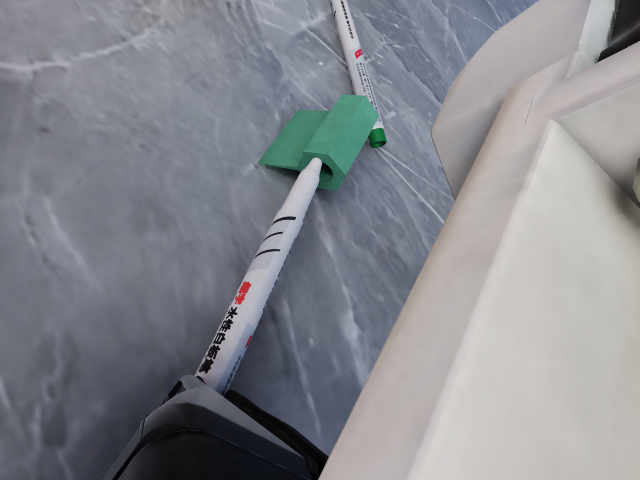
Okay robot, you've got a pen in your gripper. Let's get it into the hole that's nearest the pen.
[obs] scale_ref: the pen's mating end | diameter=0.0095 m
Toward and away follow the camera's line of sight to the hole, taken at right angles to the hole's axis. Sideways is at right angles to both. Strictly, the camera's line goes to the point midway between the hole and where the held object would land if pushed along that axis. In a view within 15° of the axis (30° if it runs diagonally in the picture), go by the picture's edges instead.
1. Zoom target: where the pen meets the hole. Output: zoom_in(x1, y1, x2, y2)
zoom_in(250, 80, 370, 200)
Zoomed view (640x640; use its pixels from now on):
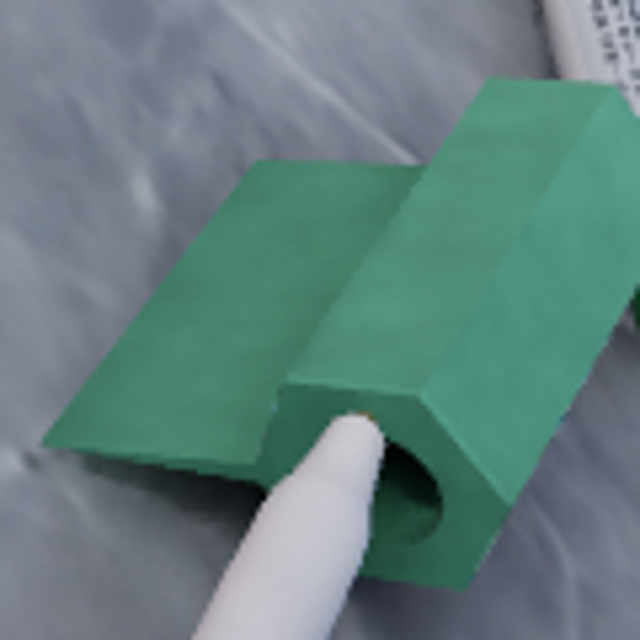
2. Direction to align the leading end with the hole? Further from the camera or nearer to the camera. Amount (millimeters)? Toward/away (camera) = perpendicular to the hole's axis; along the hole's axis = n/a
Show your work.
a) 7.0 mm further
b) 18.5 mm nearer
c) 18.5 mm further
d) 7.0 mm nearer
Leading end at [368, 414], hole at [376, 489]
Gap along the axis ≈ 0.4 mm
Pushed straight in, it lands at [370, 411]
Its miss has a component of 61.9 px nearer to the camera
Scale that way ≈ 8.9 px/mm
Offset = 61.9 / 8.9 = 7.0 mm
Final answer: a
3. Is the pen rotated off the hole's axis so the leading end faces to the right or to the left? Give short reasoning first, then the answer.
Leading end at [368, 414]
20 mm back along its center line: [276, 605]
If it were straight, that would be at [253, 594]
The difference has a component of 25.6 px to the right
At about 14.37 px/mm, that's 25.6 / 14.37 = 1.8 mm
Its back end leans asin(1.8 / 20) = 5° that way, so its leading end points to the left
Final answer: Left
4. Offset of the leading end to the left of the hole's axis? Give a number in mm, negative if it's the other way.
3.5
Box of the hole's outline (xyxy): [310, 431, 443, 544]
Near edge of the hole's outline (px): [403, 447]
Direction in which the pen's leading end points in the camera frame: [0.32, -0.77, 0.55]
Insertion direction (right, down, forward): [0.40, -0.73, 0.55]
